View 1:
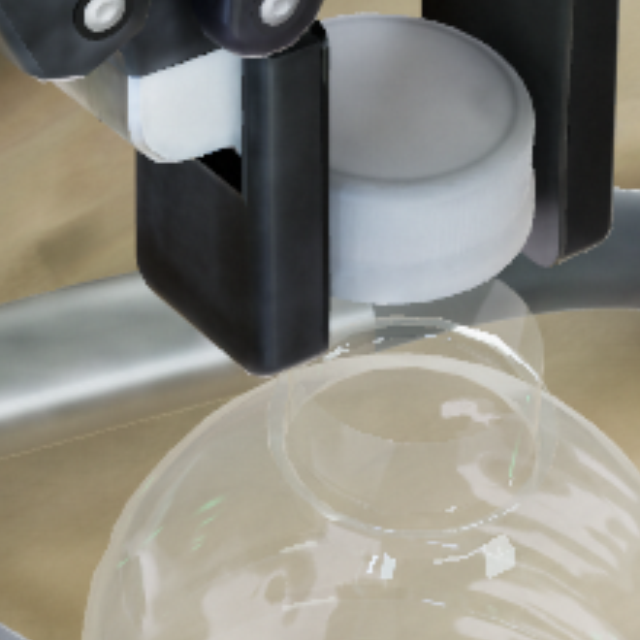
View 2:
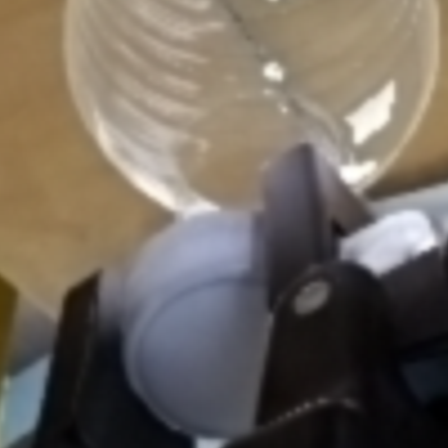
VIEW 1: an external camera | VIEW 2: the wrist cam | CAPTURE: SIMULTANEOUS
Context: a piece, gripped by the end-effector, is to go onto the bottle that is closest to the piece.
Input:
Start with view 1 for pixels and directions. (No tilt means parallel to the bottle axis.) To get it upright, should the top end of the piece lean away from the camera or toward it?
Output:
toward

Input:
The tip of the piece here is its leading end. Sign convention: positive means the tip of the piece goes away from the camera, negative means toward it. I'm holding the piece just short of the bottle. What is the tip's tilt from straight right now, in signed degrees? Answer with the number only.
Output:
-7

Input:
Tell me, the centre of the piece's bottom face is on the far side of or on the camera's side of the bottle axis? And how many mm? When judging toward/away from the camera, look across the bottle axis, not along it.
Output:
0.4 mm to the far side

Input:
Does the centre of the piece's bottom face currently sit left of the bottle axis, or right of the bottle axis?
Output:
left

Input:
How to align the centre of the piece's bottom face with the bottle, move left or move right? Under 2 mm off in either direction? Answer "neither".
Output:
right

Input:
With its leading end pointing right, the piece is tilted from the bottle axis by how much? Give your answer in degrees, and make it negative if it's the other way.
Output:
-1

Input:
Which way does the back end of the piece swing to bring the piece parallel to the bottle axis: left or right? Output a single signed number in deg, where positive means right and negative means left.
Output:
-1
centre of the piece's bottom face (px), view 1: (377, 204)
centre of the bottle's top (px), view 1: (411, 416)
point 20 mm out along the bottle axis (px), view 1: (420, 272)
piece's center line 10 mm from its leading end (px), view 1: (384, 118)
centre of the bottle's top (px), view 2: (257, 175)
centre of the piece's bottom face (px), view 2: (231, 303)
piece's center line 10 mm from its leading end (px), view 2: (234, 351)
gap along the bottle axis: 28.3 mm
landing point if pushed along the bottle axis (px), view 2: (228, 172)
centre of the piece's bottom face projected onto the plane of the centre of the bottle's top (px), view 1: (367, 410)
